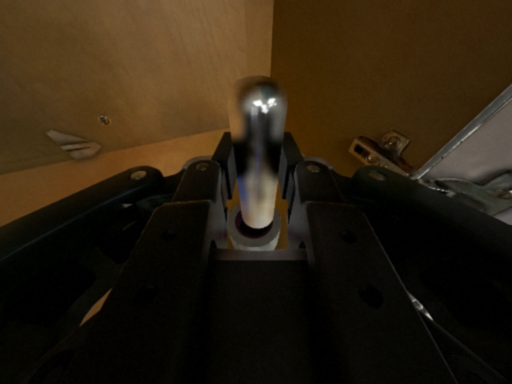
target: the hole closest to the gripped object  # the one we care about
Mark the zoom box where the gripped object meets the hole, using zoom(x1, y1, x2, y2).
zoom(160, 80, 370, 290)
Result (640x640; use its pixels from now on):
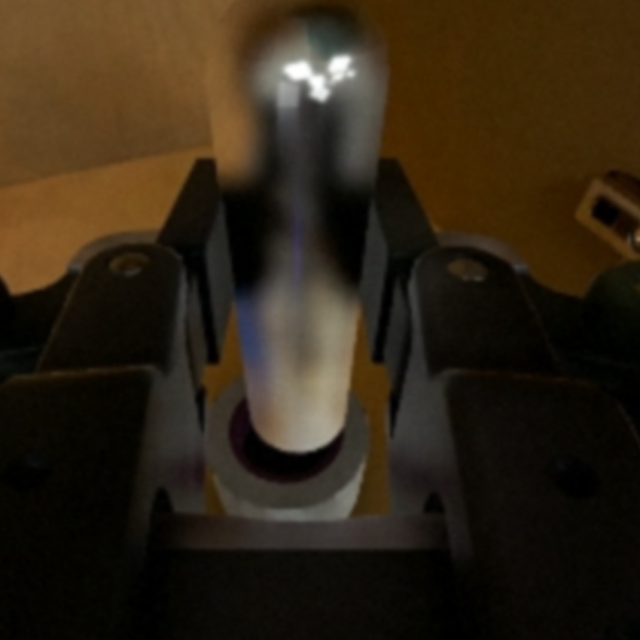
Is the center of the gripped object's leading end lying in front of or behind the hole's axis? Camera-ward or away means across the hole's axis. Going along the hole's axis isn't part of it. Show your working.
Bottom at (297, 412), hole at (286, 428)
Gap along the axis ≈ 15.6 mm
Pushed straight in, it lands at (298, 439)
Its miss has a component of 12.3 px toward the viewer
Scale that way ≈ 2.96 px/mm
Offset = 12.3 / 2.96 = 4.2 mm
Final answer: In front
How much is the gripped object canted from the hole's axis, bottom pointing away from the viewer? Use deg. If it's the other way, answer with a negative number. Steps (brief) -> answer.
Bottom at (297, 412)
50 mm back along its center line: (297, 266)
If it were straight, that would be at (295, 277)
The difference has a component of 11.2 px away from the viewer
At about 3.5 px/mm, that's 11.2 / 3.5 = 3.2 mm
Its tail end leans asin(3.2 / 50) = 4° that way, so its bottom points toward the viewer
Final answer: -4
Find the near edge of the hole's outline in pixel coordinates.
(287, 475)
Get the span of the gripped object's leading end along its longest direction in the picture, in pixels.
94 px
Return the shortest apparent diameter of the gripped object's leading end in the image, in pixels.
78 px
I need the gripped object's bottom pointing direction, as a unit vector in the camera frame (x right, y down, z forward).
[0.01, 0.69, 0.73]
